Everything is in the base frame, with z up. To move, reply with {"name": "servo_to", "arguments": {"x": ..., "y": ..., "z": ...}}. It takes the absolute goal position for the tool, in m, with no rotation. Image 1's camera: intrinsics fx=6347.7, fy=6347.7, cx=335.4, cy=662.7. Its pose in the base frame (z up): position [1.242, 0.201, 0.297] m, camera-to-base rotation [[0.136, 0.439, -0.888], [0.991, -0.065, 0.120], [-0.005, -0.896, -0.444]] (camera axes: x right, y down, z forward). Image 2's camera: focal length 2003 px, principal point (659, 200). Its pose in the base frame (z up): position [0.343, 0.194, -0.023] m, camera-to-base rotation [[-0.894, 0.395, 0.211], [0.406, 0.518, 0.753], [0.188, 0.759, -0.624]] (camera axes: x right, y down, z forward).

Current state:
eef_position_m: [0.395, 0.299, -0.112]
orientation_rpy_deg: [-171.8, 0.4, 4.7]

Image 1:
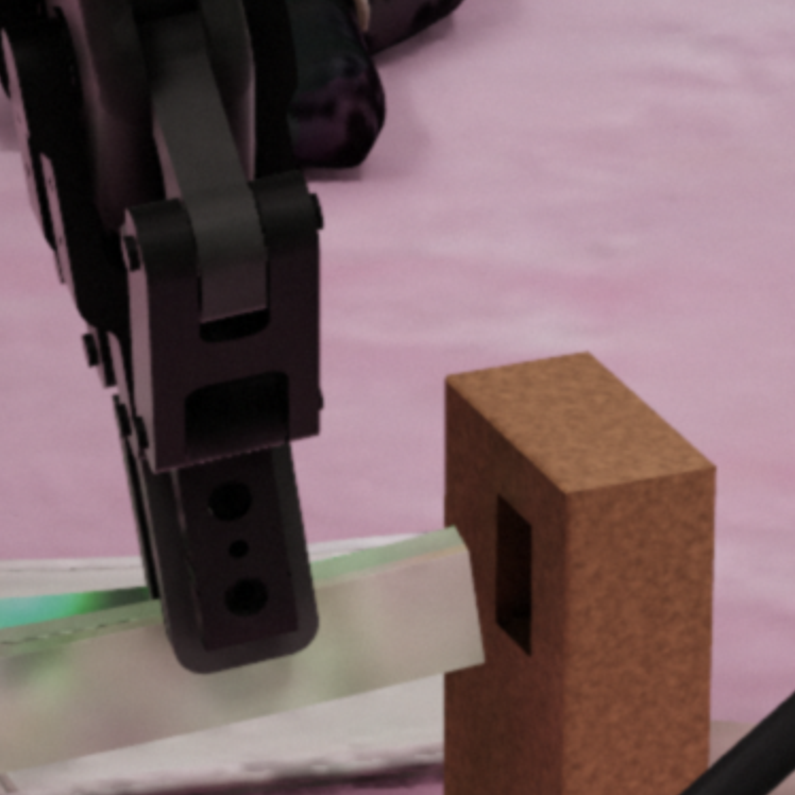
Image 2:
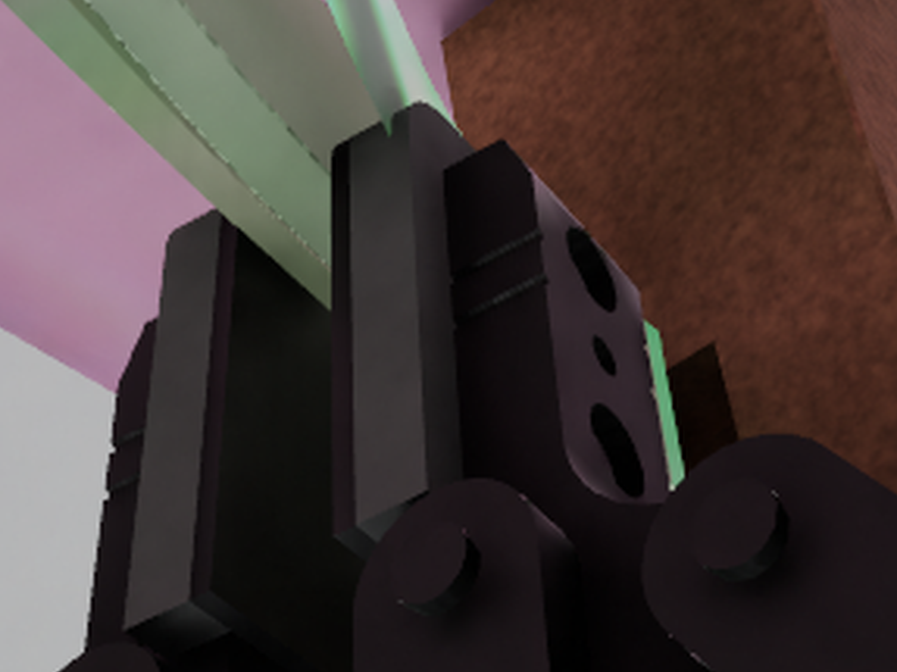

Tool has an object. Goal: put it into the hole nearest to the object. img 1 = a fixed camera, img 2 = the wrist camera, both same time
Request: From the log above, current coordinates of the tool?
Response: [0.395, 0.299, -0.112]
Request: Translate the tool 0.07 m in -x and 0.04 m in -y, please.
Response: {"name": "servo_to", "arguments": {"x": 0.325, "y": 0.259, "z": -0.112}}
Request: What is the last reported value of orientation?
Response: [-171.8, 0.4, 4.7]
